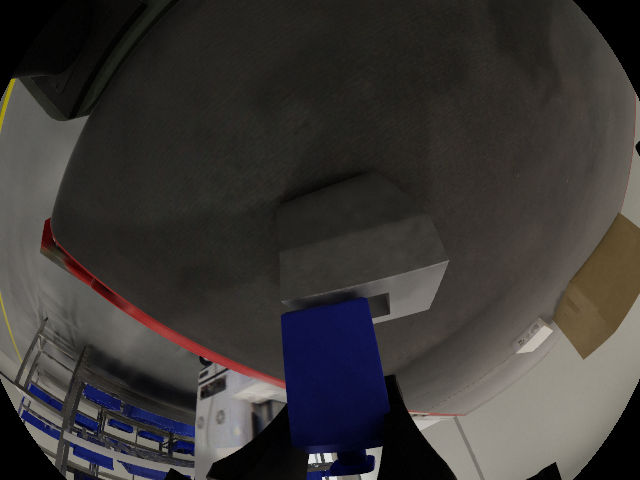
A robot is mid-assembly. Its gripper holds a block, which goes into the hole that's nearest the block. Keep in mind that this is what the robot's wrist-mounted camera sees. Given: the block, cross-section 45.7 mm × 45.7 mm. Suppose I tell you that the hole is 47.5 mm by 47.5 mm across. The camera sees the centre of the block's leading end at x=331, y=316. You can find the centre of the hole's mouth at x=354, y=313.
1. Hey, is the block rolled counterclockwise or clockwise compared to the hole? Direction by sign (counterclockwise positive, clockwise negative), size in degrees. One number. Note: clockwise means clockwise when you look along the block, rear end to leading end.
-2
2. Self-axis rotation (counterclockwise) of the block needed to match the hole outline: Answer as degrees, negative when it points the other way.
2
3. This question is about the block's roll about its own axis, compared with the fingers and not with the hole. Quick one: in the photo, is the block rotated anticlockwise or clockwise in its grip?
It's rotated clockwise in its grip.
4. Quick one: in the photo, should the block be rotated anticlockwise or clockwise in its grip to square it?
It should be rotated anticlockwise in its grip.
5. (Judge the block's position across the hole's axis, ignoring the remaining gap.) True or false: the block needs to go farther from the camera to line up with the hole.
True
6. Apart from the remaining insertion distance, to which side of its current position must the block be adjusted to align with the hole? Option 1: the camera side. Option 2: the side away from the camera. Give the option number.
2
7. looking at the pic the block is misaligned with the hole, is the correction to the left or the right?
to the right
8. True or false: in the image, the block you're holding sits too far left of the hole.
True
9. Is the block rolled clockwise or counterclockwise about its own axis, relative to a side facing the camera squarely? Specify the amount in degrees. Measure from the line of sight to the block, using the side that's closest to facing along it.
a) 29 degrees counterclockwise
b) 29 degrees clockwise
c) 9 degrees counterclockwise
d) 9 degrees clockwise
c
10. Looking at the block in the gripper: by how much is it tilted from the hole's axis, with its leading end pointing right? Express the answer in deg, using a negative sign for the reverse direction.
-1
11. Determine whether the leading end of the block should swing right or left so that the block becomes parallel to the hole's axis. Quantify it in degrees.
right, 1 degree
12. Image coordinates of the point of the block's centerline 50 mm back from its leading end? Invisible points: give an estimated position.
x=343, y=401
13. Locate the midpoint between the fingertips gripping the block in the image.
x=347, y=393
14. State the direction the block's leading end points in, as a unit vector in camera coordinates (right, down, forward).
[-0.12, -0.79, 0.60]
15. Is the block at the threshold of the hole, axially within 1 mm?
no
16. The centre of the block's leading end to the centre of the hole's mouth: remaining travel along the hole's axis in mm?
5.4 mm
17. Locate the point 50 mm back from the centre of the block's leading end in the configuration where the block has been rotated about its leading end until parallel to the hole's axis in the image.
x=342, y=401
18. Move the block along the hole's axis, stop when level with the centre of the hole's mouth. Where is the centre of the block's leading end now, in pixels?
x=329, y=308
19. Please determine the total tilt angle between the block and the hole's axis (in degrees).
1 degree
